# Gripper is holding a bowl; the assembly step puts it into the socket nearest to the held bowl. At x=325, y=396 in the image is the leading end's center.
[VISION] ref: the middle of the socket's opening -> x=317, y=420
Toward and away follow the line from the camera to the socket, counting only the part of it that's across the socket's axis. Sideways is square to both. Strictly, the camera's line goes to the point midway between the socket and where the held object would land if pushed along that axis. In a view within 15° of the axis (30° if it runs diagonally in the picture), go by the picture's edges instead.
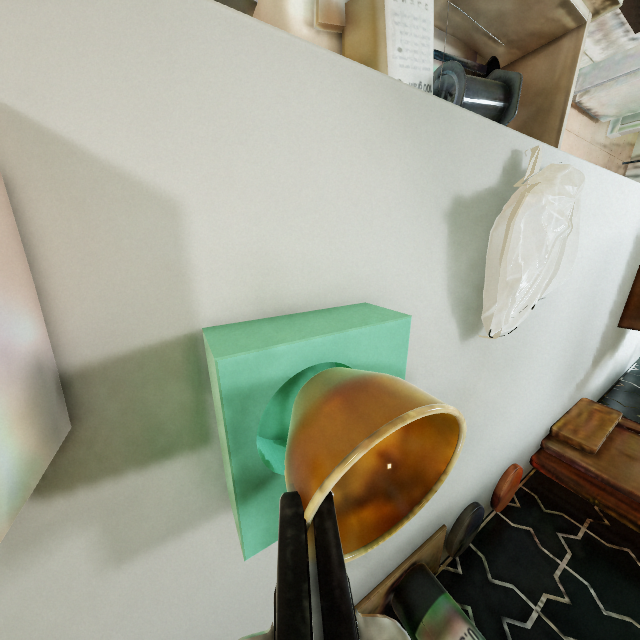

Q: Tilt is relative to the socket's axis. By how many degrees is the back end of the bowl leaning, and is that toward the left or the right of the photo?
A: 7.2°, toward the left.

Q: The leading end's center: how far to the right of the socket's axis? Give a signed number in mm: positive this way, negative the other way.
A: 11

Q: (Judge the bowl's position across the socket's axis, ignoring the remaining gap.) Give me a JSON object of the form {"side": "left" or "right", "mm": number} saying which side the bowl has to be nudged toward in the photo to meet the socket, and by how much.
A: {"side": "left", "mm": 11}

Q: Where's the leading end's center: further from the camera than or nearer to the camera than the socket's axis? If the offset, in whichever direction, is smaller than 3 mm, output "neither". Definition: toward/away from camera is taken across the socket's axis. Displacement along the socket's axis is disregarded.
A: nearer

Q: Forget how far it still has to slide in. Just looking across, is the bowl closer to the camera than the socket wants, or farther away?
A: closer

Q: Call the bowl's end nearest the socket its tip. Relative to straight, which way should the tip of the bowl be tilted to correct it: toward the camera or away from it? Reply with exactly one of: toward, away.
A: away

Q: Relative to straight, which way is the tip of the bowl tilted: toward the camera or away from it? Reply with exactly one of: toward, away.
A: toward
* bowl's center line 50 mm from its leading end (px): x=393, y=488
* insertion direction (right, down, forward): [-0.51, -0.25, 0.82]
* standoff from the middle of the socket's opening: 3 mm
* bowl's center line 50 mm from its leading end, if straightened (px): x=401, y=469
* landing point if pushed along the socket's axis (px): x=322, y=393
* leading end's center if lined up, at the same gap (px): x=320, y=423
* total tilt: 9.0 deg
